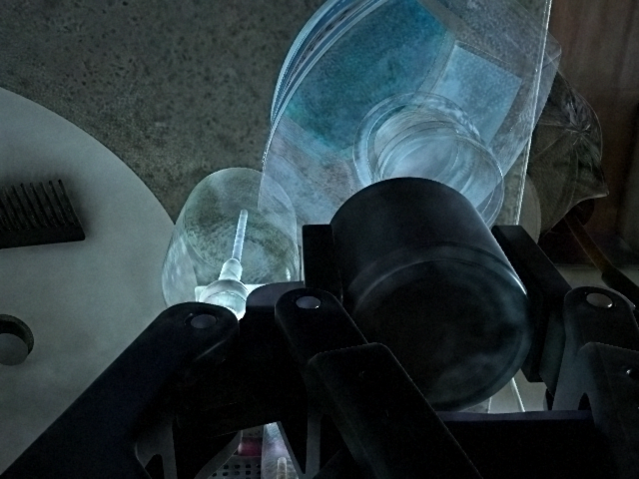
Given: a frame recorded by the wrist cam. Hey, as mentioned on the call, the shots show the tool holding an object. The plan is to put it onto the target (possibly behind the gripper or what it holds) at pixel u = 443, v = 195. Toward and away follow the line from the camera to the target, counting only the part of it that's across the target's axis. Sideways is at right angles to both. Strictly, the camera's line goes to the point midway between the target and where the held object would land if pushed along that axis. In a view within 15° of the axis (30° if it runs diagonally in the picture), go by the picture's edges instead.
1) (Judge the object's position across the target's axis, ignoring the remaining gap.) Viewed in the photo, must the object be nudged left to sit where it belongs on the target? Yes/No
No

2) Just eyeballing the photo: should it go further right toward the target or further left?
It should go further right.

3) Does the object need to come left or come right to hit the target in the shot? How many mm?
Right, 15.9 mm

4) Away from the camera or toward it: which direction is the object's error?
Away from the camera.
